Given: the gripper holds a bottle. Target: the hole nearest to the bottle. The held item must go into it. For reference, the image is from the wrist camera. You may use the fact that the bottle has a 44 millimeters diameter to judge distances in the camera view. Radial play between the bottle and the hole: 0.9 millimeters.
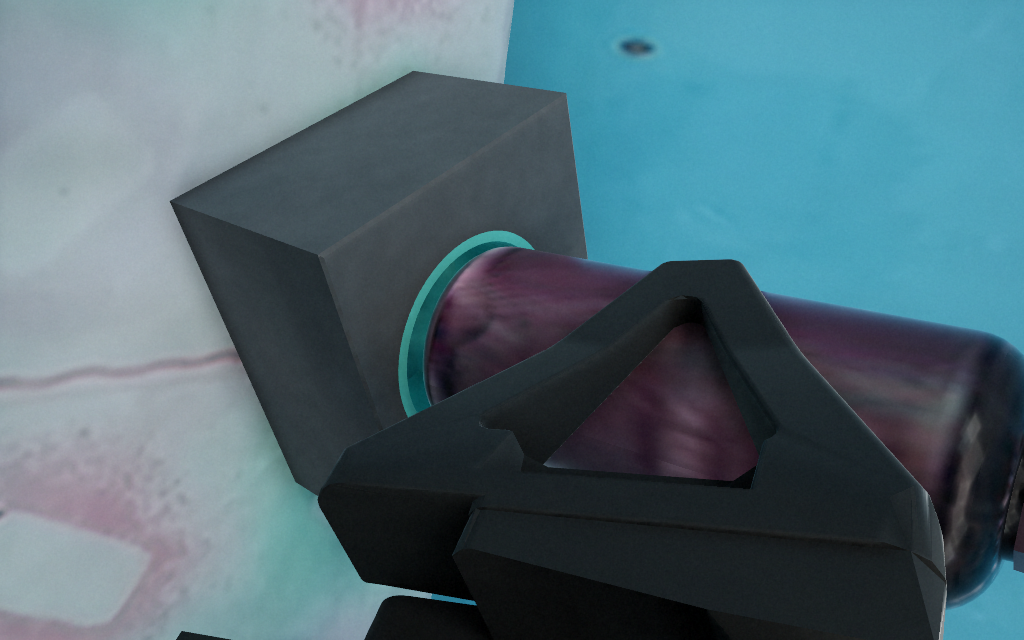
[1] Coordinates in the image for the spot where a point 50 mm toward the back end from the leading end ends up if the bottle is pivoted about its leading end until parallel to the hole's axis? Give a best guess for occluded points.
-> (680, 418)
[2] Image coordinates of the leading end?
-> (483, 341)
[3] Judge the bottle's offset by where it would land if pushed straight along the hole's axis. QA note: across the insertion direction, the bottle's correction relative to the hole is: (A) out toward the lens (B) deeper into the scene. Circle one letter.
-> B
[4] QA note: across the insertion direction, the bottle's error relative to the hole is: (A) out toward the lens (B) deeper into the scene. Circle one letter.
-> A
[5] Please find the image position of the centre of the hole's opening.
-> (480, 339)
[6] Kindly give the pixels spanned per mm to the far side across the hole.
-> 2.7
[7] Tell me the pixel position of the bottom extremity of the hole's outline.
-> (444, 433)
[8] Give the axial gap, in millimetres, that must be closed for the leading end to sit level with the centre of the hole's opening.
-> 3.4 mm
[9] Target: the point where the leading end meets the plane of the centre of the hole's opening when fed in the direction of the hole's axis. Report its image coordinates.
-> (472, 337)
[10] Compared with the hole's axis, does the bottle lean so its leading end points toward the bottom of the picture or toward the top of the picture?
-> Down
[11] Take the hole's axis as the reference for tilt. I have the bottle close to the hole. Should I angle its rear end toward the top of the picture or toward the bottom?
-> Bottom
